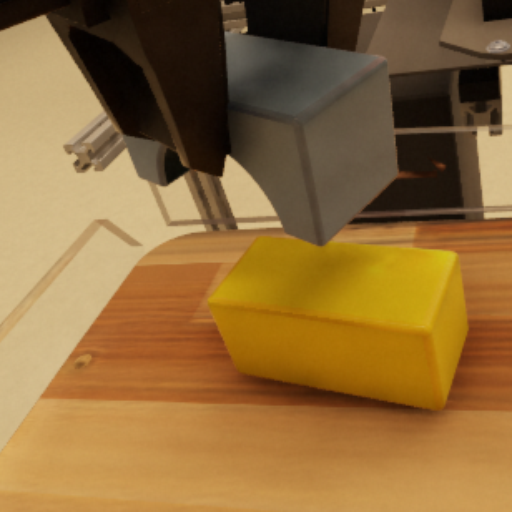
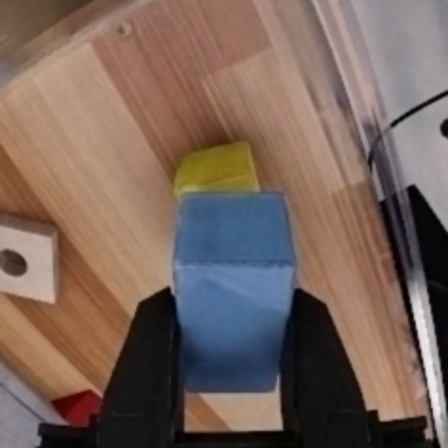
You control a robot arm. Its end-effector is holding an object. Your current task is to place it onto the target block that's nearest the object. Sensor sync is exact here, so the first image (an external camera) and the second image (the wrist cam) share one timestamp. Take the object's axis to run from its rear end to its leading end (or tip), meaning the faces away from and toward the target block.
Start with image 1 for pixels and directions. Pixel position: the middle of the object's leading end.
(262,178)

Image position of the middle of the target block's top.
(329,274)

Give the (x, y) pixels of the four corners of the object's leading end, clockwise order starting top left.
(137,179), (219,126), (400,177), (323,251)

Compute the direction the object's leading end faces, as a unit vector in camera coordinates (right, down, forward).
[0.12, 0.80, 0.59]

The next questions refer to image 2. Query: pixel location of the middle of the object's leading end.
(230,267)

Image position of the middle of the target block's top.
(231,247)

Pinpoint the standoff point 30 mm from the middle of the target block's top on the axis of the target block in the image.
(233,301)

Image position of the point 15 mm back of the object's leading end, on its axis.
(231,302)

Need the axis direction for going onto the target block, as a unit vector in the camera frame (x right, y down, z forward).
[-0.01, -0.54, 0.84]

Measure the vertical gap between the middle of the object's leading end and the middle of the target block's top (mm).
27

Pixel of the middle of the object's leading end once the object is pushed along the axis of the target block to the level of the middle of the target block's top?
(229,220)

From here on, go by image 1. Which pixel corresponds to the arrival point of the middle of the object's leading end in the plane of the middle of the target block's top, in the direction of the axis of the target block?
(291,264)

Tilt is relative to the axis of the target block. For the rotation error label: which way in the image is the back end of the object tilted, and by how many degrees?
Right, 3°

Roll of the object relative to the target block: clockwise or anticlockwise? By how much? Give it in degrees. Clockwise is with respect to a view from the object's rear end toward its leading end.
14° clockwise

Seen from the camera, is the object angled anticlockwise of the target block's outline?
No

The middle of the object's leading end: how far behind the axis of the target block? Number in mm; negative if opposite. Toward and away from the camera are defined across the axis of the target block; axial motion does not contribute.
+9

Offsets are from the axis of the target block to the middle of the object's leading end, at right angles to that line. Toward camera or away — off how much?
9 mm away from the camera.

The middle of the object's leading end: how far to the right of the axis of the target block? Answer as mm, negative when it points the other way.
-9

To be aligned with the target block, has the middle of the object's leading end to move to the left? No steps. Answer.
No

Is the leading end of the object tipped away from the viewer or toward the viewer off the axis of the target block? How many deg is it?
4° away

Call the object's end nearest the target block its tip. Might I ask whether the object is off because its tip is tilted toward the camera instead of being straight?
No
